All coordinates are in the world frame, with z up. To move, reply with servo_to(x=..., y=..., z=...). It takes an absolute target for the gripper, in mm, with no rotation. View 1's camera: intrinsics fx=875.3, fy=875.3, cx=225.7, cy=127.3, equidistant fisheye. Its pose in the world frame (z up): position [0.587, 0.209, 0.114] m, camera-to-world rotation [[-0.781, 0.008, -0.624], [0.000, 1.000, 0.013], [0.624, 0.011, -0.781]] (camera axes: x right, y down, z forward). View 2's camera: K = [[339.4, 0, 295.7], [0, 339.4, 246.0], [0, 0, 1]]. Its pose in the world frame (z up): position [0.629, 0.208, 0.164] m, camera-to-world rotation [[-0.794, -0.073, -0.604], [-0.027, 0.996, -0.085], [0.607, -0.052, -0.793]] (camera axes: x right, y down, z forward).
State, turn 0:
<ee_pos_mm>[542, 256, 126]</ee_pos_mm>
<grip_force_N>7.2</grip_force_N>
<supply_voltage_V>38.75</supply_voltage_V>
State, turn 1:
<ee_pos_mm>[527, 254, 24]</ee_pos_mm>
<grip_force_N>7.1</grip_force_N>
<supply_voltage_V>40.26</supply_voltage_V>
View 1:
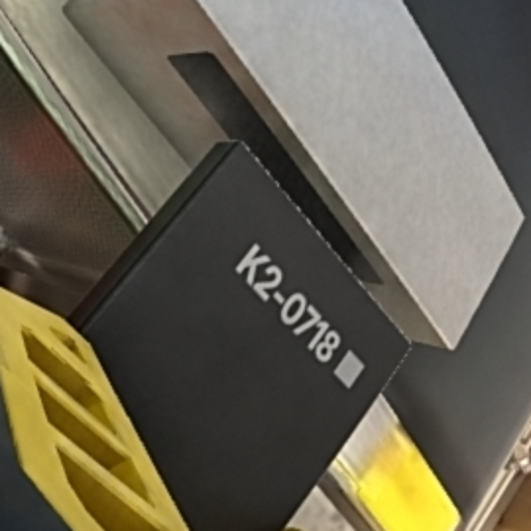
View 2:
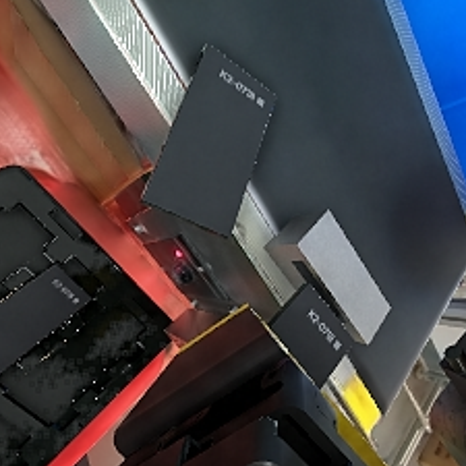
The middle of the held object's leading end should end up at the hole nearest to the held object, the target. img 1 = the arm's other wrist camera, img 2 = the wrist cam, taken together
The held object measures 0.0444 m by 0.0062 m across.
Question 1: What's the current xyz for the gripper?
[527, 254, 24]

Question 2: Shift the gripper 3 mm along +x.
servo_to(x=530, y=254, z=24)

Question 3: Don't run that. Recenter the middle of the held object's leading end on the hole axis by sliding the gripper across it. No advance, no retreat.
servo_to(x=533, y=248, z=18)
